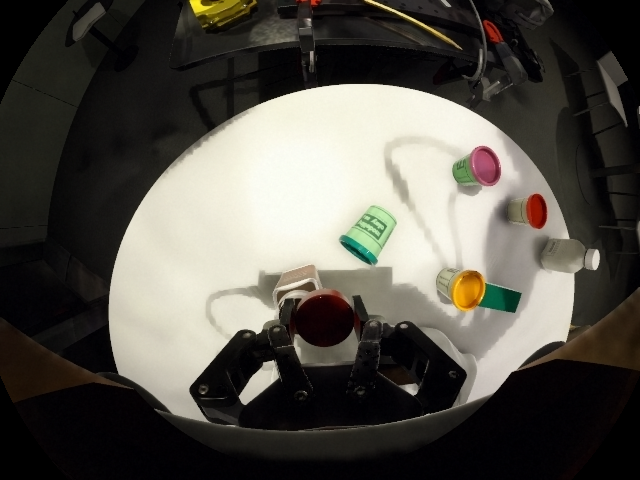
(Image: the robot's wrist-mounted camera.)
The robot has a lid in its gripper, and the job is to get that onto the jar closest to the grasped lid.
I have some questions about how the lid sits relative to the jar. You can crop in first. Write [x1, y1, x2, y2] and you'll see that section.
[250, 250, 410, 410]
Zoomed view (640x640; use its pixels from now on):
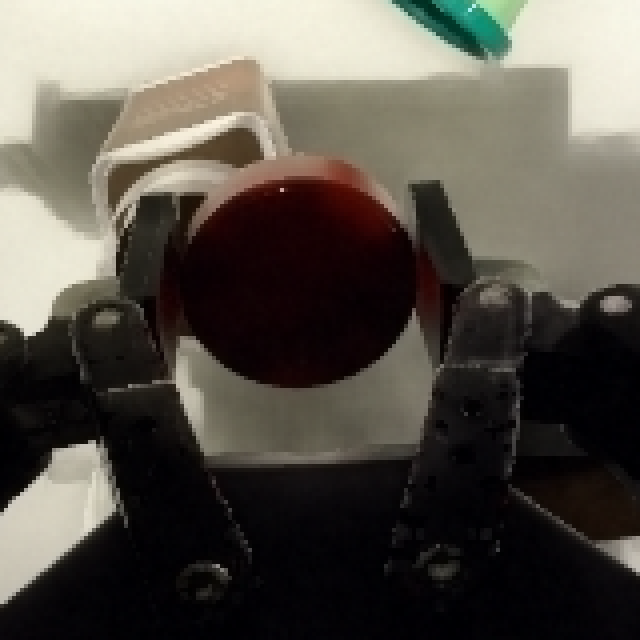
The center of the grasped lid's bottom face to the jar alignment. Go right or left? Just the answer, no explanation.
left
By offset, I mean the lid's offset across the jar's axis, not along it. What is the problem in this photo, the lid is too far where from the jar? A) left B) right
B
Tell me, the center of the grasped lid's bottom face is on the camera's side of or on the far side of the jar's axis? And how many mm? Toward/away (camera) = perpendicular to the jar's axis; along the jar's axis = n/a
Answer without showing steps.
4.1 mm to the camera's side
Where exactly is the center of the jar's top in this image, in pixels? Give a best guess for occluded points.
(195, 268)
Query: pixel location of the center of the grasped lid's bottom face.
(297, 259)
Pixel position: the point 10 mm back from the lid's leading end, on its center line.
(299, 279)
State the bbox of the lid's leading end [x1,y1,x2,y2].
[184, 153, 409, 355]
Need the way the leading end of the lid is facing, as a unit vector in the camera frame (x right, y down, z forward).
[-0.02, -0.10, 1.00]
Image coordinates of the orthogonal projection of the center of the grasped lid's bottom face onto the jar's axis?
(194, 277)
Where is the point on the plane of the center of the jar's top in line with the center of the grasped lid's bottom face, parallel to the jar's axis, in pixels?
(296, 250)
